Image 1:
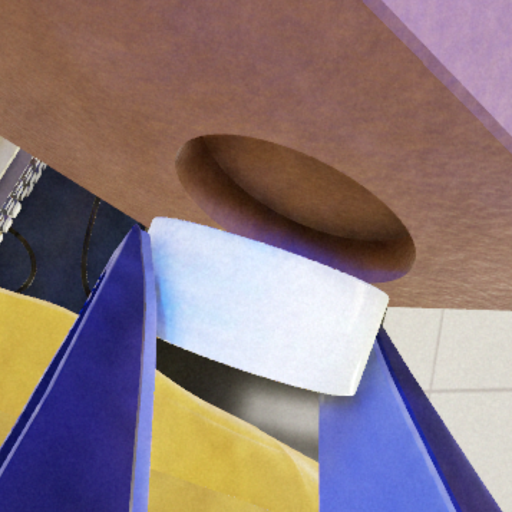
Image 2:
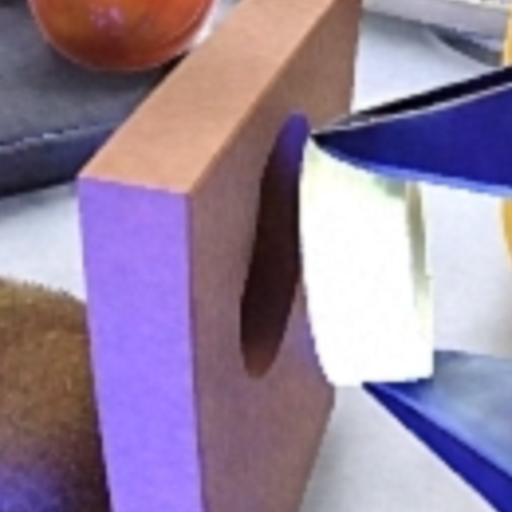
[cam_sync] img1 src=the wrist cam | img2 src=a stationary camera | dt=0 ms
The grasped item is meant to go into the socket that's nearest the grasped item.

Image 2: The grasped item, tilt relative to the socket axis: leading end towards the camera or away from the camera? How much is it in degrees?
Towards, 1°
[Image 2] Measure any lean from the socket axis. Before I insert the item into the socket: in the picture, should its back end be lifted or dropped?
Dropped
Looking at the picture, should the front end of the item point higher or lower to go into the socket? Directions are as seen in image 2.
higher
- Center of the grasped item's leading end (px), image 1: (269, 259)
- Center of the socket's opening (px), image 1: (288, 220)
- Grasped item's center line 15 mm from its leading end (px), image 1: (243, 336)
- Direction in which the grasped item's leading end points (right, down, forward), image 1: [0.32, -0.95, 0.01]
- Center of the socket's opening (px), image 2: (278, 246)
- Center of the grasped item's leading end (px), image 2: (323, 257)
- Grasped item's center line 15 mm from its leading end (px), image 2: (404, 250)
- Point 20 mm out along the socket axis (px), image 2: (383, 263)
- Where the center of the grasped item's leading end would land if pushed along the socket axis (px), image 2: (277, 249)
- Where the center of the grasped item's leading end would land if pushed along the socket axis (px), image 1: (289, 219)
